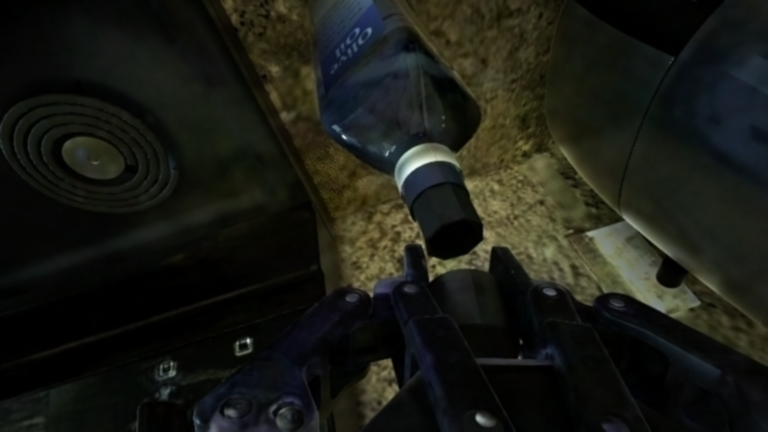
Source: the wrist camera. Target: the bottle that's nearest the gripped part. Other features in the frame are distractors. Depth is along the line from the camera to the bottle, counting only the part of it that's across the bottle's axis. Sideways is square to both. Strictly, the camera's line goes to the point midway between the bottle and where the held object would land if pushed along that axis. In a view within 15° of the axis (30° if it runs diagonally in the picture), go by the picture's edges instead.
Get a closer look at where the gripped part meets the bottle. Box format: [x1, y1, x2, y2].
[320, 190, 550, 420]
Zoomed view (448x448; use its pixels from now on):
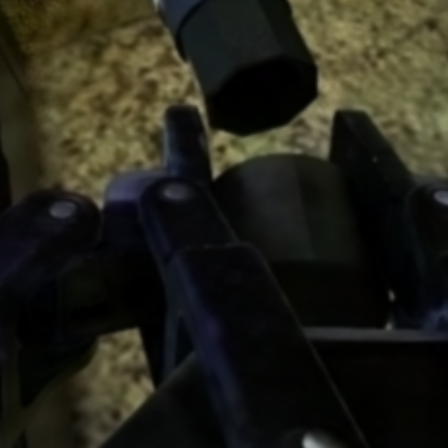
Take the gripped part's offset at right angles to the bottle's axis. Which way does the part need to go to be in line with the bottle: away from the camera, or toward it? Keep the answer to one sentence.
It needs to go toward the camera.
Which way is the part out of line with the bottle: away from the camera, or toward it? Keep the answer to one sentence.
It is out of line away from the camera.
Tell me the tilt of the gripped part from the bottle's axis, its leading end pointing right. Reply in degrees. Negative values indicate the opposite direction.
8
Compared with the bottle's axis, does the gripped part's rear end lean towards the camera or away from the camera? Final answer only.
Towards
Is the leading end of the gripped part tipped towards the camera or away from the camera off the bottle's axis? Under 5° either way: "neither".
Away
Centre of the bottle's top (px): [261, 98]
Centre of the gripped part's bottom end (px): [278, 210]
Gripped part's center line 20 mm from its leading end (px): [293, 294]
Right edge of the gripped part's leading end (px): [358, 190]
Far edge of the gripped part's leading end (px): [297, 260]
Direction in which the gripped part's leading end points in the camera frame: [0.03, -0.58, 0.82]
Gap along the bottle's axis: 23.7 mm
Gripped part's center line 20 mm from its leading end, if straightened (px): [314, 303]
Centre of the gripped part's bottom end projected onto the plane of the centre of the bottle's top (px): [243, 120]
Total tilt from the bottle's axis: 16°
